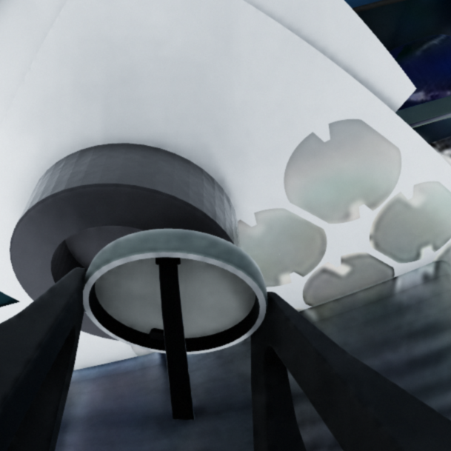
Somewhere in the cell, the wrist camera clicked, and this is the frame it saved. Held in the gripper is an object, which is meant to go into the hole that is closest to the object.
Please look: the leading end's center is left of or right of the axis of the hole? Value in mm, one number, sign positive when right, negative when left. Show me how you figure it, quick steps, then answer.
Leading end at [175, 284], hole at [122, 280]
Gap along the axis ≈ 17.3 mm
Pushed straight in, it lands at [178, 240]
Its miss has a component of 50.1 px right
Scale that way ≈ 3.15 px/mm
Offset = 50.1 / 3.15 = 15.9 mm
=> 15.9
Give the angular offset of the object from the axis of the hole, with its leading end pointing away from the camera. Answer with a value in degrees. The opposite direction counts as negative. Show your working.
Leading end at [175, 284]
30 mm back along its center line: [166, 388]
If it were straight, that would be at [168, 385]
The difference has a component of 3.2 px away from the camera
At about 1.88 px/mm, that's 3.2 / 1.88 = 1.7 mm
Its tail end leans asin(1.7 / 30) = 3° that way, so its leading end points toward the camera
=> -3
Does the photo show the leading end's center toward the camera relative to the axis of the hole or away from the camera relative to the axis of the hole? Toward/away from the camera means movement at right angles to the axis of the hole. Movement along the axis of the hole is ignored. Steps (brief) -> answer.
Leading end at [175, 284], hole at [122, 280]
Gap along the axis ≈ 17.3 mm
Pushed straight in, it lands at [178, 240]
Its miss has a component of 47.3 px toward the camera
Scale that way ≈ 2.13 px/mm
Offset = 47.3 / 2.13 = 22.2 mm
=> toward
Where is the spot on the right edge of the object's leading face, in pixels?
[257, 294]
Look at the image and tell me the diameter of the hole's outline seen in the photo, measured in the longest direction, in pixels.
148 px
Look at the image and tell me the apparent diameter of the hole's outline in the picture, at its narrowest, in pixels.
94 px
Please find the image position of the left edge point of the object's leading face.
[91, 273]
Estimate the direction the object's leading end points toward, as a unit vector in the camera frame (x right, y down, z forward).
[0.11, -0.71, 0.70]
